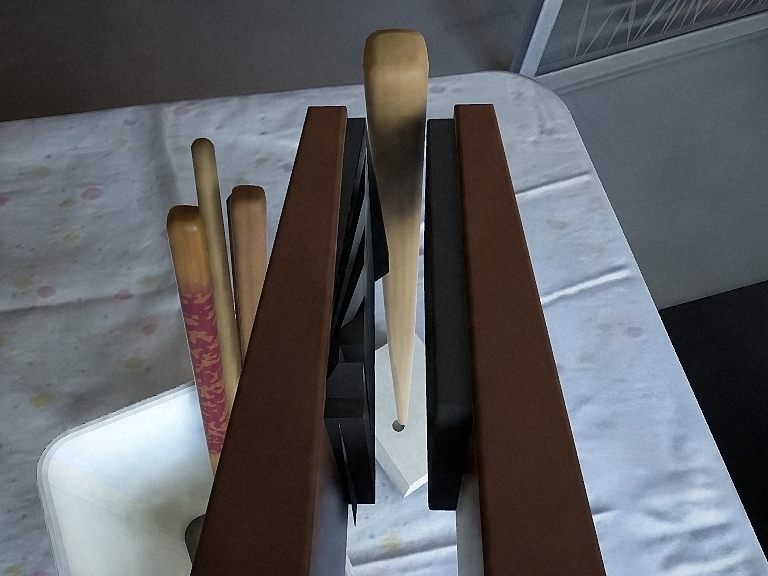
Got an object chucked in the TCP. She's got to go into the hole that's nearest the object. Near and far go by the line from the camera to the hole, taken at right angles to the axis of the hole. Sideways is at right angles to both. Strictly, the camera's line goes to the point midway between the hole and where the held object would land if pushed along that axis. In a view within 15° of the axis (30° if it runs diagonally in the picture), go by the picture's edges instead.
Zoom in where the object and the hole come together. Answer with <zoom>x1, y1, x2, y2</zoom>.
<zoom>360, 360, 460, 460</zoom>
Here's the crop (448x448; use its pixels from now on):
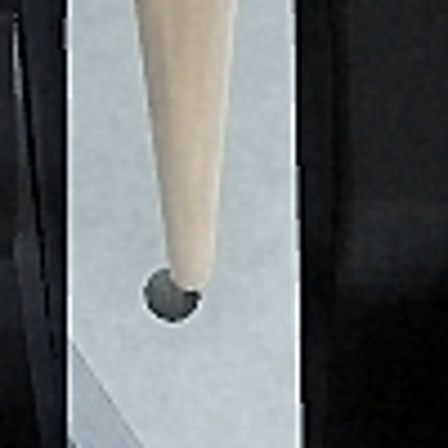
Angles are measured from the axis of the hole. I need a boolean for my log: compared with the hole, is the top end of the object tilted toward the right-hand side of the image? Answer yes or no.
no
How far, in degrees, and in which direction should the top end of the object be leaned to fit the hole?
3.3° to the right
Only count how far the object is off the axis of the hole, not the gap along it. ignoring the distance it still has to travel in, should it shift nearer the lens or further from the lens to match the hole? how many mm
further from the lens, 1.3 mm
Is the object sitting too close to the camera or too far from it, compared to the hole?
Too close
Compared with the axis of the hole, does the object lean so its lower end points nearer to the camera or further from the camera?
further
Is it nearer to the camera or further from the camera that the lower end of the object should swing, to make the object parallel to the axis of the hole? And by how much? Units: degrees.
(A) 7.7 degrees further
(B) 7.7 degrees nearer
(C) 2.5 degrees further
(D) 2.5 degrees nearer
B
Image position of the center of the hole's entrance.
(172, 294)
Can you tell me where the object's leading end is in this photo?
(190, 270)
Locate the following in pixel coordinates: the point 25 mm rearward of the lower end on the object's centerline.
(190, 228)
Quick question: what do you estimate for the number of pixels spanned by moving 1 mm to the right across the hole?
9.4
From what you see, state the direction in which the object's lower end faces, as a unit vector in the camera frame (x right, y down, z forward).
[0.03, 0.35, 0.94]
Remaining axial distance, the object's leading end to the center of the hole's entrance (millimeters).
15.7 mm
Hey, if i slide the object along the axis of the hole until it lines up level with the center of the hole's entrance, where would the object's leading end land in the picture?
(176, 308)
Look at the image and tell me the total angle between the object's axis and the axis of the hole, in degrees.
8.4 degrees
